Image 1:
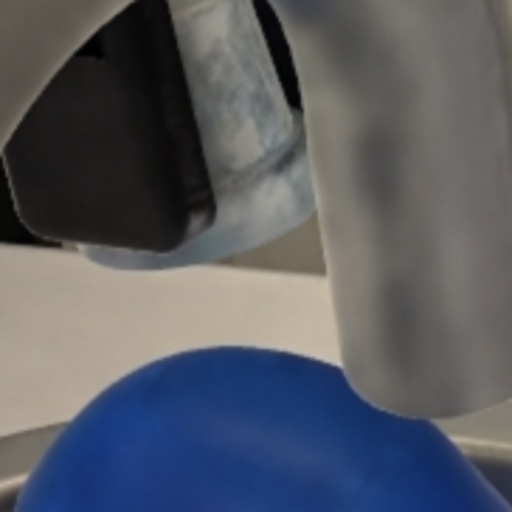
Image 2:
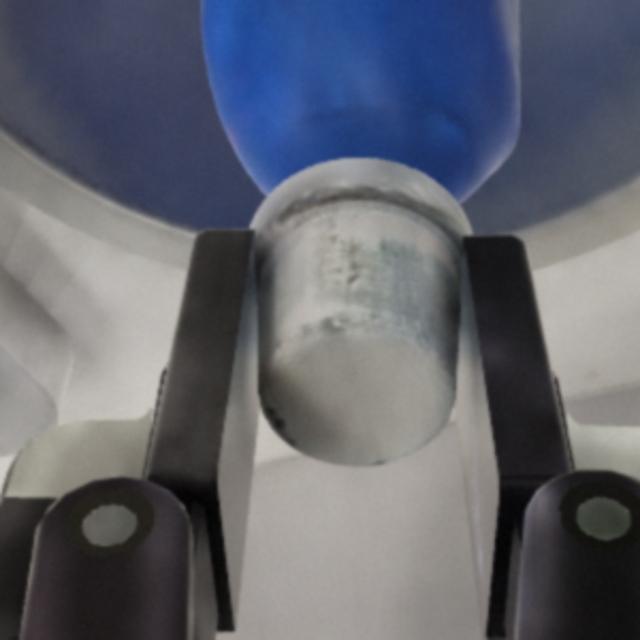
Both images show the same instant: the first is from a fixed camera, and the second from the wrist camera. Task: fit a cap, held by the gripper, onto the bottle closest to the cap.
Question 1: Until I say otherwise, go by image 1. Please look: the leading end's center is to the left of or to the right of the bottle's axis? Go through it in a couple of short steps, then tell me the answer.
Leading end at (203, 217), bottle at (232, 378)
Gap along the axis ≈ 17.3 mm
Pushed straight on, it lands at (216, 366)
Its miss has a component of 14.7 px left
Scale that way ≈ 10.02 px/mm
Offset = 14.7 / 10.02 = 1.5 mm
Answer: Left
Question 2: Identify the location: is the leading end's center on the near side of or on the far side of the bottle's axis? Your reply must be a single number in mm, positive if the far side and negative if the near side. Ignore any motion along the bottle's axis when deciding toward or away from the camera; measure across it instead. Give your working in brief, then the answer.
Image 1: leading end at (203, 217), bottle at (232, 378)
Image 2: leading end at (360, 254), bottle at (356, 163)
Let g be the gap along the axis, d the offset away from image 1's camera, and s the offset to the right in image 1
s ≈ -1.5 mm
In image 1 it looks 16.1 mm out along the axis: 0.85 g + 0.52 d = 16.1
In image 2 it looks 10.0 mm out along the axis: 0.69 g - 0.5 d + 0.51 s = 10.0
Solving: g = 17.4 mm, d = 2.5 mm
Answer: 2.5
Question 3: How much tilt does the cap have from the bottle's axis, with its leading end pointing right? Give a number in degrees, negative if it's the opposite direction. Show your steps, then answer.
Leading end at (203, 217)
10 mm back along its center line: (179, 125)
If it were straight, that would be at (196, 129)
The difference has a component of 16.3 px left
At about 10.21 px/mm, that's 16.3 / 10.21 = 1.6 mm
Its back end leans asin(1.6 / 10) = 9° that way, so its leading end points right
Answer: 9
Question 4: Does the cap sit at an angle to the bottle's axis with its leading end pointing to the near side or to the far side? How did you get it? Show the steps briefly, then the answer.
If it were straight, the cap would be seen about 60° from end-on
It's seen about 69° from end-on
Its back end leans 69 - 60 = 9° to the far side, so its leading end points to the near side
Answer: Near side
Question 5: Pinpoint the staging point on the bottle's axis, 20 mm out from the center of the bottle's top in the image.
(217, 205)
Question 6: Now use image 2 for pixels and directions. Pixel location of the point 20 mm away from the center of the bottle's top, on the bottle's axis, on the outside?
(352, 288)
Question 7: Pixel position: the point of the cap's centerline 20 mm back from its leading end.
(357, 370)
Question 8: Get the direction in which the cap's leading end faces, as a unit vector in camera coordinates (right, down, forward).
[0.03, -0.60, 0.80]
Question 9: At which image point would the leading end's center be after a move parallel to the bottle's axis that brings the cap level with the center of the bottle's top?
(363, 146)
